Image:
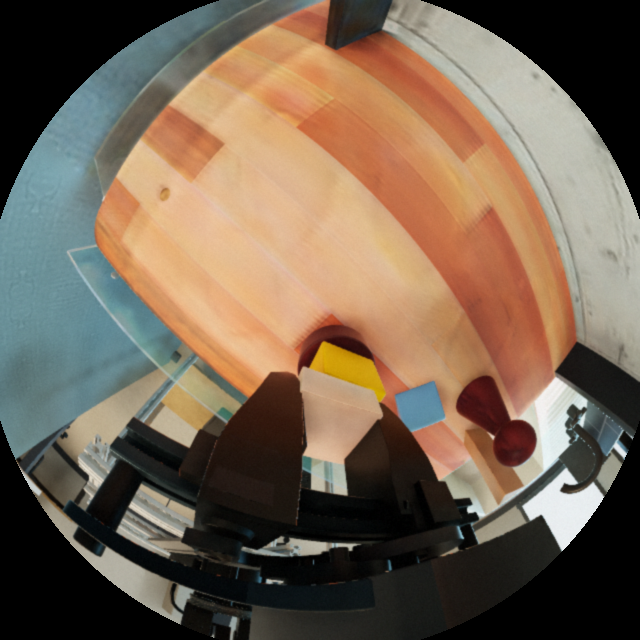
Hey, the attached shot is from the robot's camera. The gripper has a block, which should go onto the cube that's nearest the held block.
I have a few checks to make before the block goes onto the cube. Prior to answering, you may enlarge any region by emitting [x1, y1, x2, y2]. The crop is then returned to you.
[210, 300, 440, 530]
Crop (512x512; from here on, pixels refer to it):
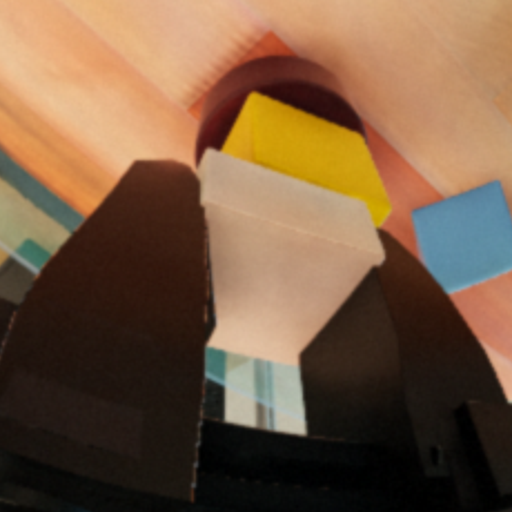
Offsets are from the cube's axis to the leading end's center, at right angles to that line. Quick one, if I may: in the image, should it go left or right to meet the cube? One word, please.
right
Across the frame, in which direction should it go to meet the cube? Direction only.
right
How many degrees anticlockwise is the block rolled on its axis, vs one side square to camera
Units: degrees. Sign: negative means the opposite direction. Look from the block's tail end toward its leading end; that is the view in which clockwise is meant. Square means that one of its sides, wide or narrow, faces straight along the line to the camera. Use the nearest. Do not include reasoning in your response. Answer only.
-26.9
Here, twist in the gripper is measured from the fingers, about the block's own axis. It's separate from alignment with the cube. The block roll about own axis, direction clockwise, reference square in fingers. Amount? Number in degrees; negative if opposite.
-1.4
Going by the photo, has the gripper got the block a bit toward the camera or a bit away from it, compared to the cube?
A bit toward the camera, 6.1 mm.
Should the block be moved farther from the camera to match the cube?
Yes
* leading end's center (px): (254, 239)
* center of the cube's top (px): (291, 242)
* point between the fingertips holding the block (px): (260, 238)
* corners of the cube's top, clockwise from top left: (253, 157), (396, 208), (321, 307), (191, 270)
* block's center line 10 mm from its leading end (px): (256, 279)
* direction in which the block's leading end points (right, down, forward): [-0.02, -0.31, 0.95]
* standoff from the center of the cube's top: 5.1 mm
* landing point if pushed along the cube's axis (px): (253, 220)
